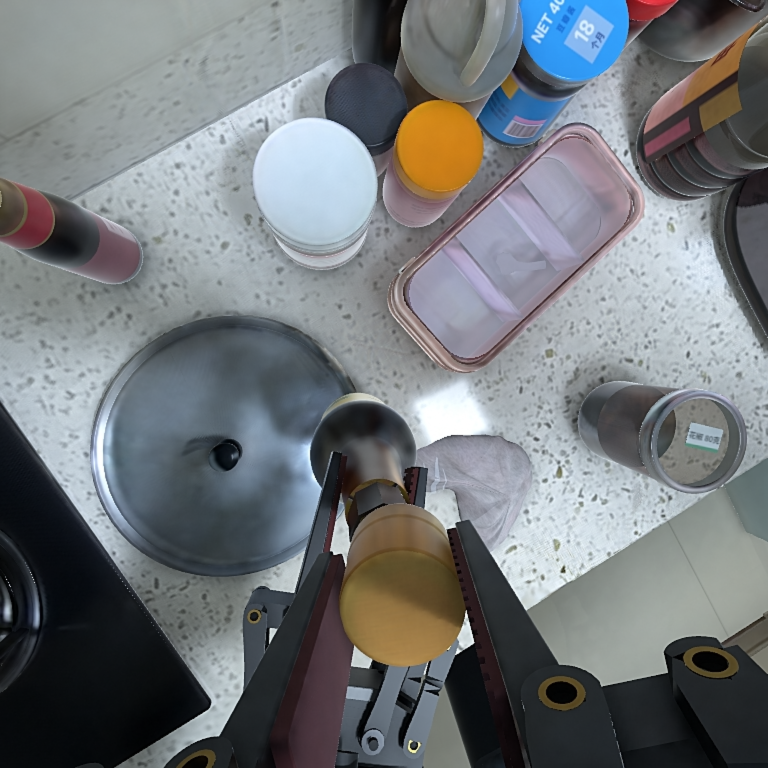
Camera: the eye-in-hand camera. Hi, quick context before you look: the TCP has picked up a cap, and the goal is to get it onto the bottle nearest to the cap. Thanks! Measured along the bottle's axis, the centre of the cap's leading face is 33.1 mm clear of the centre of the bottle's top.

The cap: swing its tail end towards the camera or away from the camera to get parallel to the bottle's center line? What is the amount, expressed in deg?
towards, 1.1 degrees
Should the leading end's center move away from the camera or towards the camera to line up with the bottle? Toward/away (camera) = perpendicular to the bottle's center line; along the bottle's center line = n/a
away
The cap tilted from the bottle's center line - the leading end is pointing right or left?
right
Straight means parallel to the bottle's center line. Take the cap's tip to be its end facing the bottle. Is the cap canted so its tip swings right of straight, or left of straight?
Right
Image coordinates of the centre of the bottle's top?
(385, 537)
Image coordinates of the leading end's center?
(400, 550)
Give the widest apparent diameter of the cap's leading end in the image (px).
100 px
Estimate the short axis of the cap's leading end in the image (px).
94 px
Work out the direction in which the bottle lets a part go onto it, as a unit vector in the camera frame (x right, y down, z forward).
[-0.10, -0.08, 0.99]
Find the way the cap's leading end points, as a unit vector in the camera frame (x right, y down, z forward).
[0.02, -0.14, 0.99]
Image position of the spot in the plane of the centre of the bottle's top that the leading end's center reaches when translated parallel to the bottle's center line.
(389, 514)
